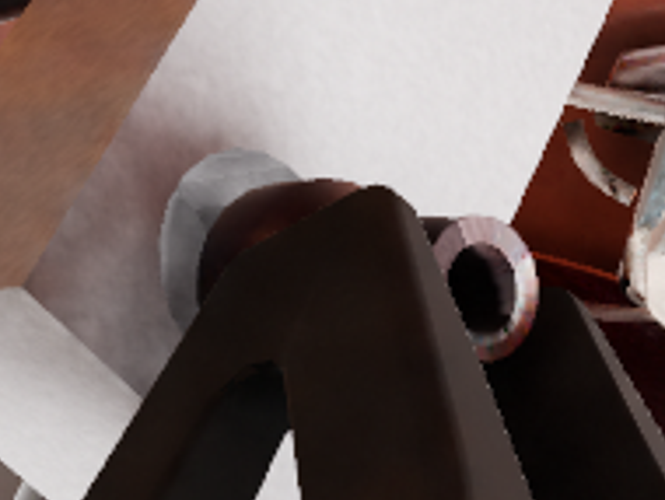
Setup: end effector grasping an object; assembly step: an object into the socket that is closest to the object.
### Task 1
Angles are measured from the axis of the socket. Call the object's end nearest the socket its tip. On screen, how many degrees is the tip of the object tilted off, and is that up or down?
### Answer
4°, up
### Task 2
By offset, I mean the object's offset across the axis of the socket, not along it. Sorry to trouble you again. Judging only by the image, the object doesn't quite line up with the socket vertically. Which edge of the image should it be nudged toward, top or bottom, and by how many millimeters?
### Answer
Top, 1.7 mm
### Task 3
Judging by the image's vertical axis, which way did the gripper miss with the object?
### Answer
Down
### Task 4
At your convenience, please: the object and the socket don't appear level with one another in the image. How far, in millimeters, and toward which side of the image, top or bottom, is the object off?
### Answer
Toward the bottom, 1.7 mm
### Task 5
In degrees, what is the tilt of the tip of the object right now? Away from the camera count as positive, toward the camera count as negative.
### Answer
+7°
